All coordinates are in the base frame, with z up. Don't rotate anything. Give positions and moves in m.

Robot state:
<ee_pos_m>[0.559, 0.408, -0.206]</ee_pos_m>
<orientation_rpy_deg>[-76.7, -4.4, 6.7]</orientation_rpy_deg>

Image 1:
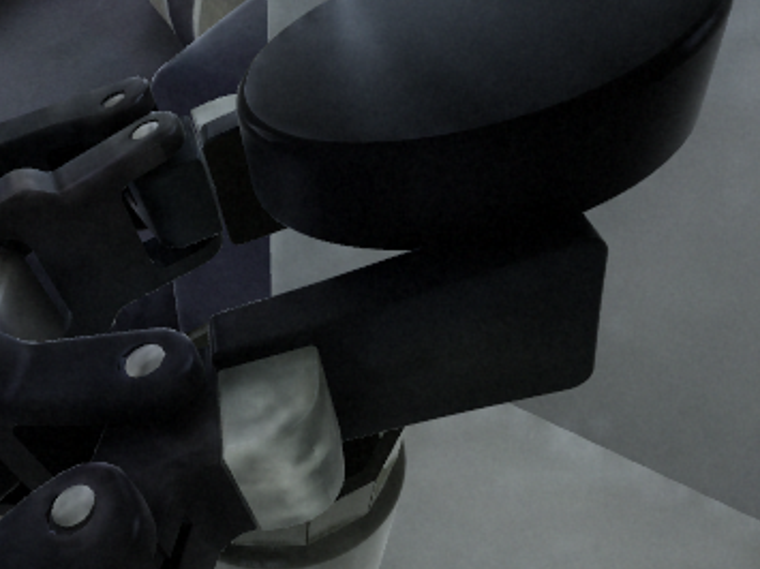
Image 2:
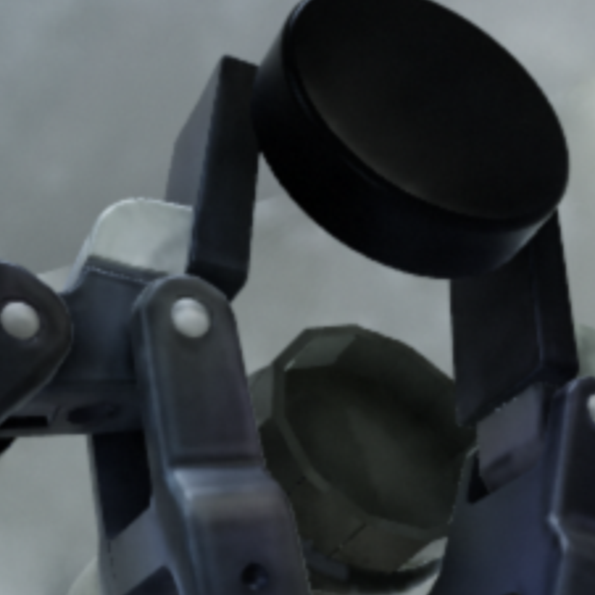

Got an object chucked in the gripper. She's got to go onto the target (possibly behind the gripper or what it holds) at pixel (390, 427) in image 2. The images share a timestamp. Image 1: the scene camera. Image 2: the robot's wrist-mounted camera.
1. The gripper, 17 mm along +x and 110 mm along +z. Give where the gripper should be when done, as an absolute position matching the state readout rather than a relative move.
[0.576, 0.408, -0.096]
